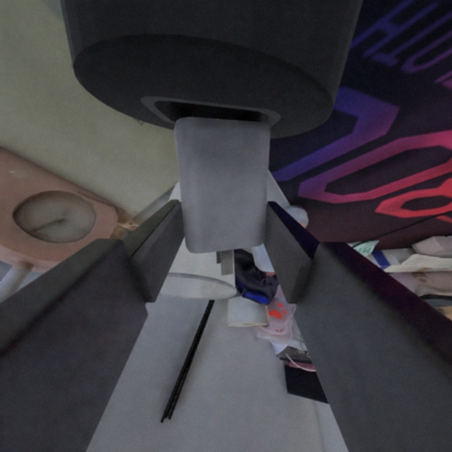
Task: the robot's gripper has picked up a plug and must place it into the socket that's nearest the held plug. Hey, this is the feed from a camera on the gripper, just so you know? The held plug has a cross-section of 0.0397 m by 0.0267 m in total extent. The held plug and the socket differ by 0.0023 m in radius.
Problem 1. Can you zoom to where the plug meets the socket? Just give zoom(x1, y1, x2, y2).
zoom(50, 60, 330, 340)
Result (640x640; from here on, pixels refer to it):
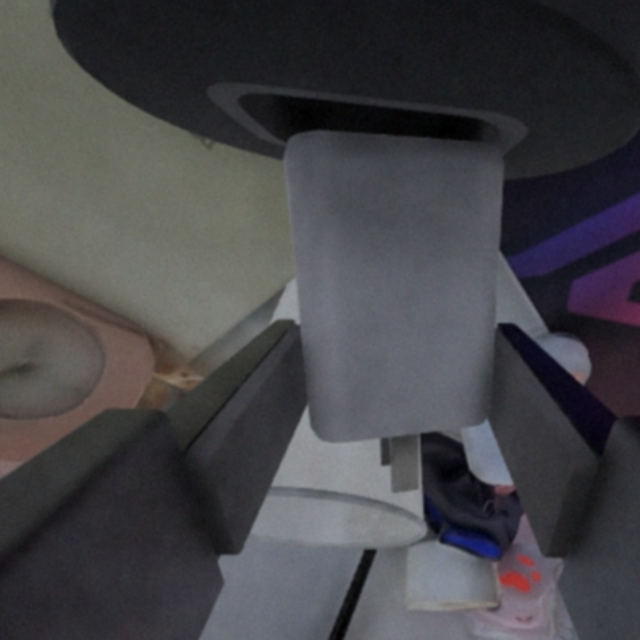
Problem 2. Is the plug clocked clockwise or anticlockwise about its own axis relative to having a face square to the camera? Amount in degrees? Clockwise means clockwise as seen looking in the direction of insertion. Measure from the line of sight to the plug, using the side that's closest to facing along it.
13° clockwise
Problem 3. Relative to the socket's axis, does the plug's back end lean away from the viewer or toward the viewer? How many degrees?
5° toward
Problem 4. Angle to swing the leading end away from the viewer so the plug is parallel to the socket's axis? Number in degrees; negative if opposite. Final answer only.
-5
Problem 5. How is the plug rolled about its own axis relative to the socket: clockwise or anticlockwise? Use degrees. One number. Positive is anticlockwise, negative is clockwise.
-13
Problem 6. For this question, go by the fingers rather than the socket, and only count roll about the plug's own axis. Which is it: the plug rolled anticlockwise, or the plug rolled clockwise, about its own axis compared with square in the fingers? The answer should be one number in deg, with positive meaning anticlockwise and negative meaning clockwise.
-14
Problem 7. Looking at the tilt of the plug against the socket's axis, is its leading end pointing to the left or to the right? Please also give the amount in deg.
6° left
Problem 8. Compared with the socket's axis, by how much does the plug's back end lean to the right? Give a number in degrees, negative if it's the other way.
+6
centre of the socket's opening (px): (374, 135)
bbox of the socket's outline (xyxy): [218, 87, 513, 165]
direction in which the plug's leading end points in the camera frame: [-0.02, -0.96, -0.28]
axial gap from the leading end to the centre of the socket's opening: 3 mm
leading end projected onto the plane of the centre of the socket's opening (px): (392, 136)
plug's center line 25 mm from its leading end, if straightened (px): (381, 287)
